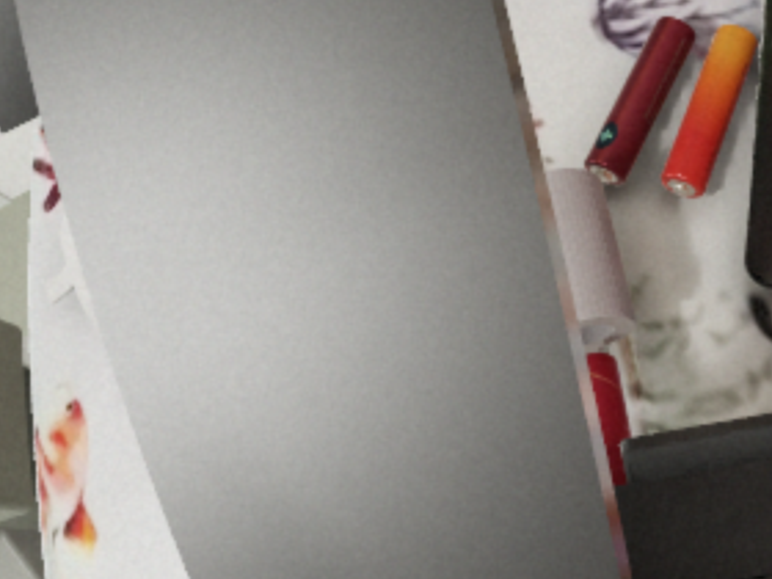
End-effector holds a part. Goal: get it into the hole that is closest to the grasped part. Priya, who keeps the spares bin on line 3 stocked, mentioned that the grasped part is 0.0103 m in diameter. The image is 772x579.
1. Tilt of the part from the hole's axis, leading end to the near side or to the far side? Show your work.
If it were straight, the part would be seen about 74° from end-on
It's seen about 67° from end-on
Its back end leans 74 - 67 = 7° to the near side, so its leading end points to the far side
Answer: Far side

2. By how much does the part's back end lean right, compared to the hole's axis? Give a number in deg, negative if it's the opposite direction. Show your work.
Leading end at (590, 357)
20 mm back along its center line: (608, 455)
If it were straight, that would be at (612, 457)
The difference has a component of 3.6 px left
At about 5.34 px/mm, that's 3.6 / 5.34 = 0.7 mm
Its back end leans asin(0.7 / 20) = 2° that way, so its leading end points right
Answer: -2

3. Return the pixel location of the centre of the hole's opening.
(585, 335)

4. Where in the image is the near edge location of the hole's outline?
(583, 326)

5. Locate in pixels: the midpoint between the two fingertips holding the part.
(616, 505)

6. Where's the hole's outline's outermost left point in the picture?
(555, 342)

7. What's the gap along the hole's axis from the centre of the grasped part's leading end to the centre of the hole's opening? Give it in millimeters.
4.6 mm

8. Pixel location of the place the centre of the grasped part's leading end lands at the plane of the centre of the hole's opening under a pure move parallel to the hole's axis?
(585, 335)
